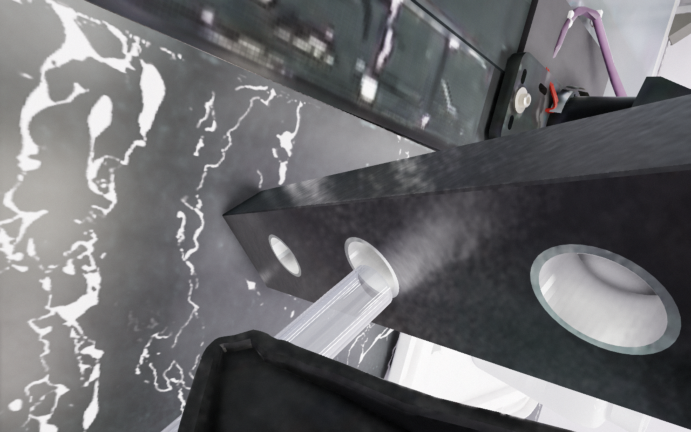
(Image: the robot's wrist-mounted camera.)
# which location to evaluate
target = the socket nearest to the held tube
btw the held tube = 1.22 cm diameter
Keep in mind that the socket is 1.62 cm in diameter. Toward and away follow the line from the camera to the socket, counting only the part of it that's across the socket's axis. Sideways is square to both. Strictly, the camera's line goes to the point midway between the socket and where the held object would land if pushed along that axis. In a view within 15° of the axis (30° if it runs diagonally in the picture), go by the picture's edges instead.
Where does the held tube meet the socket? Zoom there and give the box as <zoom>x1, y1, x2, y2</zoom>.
<zoom>270, 220, 430, 380</zoom>
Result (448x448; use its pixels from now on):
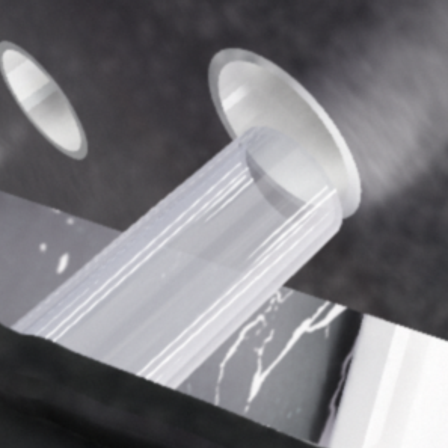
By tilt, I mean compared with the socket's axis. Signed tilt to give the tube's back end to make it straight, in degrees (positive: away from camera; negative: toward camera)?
+6°
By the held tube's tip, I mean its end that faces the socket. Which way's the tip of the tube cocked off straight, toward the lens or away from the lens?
Away
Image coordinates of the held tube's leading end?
(288, 182)
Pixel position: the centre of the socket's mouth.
(280, 135)
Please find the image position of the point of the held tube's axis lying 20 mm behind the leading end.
(129, 326)
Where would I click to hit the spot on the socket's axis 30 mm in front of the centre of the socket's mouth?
(19, 357)
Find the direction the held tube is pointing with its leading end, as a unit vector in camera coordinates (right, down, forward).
[0.68, -0.49, 0.55]
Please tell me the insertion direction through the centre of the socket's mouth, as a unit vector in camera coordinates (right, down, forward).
[0.71, -0.52, 0.46]
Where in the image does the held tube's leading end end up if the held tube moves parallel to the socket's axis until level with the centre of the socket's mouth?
(303, 169)
